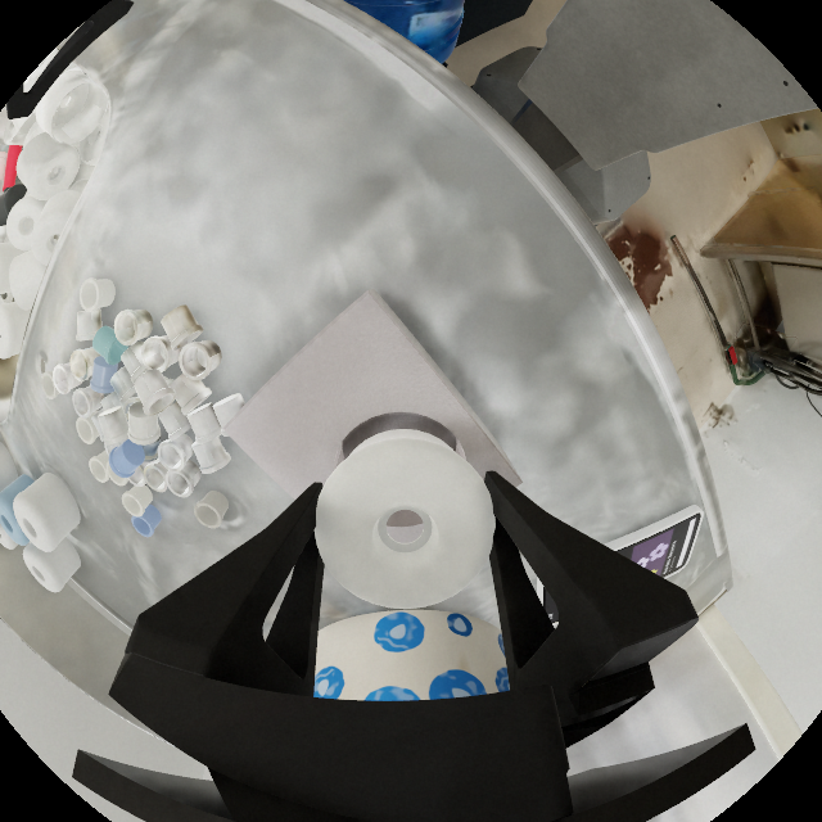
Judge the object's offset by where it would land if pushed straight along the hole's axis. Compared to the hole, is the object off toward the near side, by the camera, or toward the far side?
Toward the far side, 4.8 mm.
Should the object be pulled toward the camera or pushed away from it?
pulled
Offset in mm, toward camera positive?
-4.8 mm
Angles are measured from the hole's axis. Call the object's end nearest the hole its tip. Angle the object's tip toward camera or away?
toward
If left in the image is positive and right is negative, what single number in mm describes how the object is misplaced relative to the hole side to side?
-1.0 mm
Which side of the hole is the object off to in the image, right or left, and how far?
Right, 1.0 mm
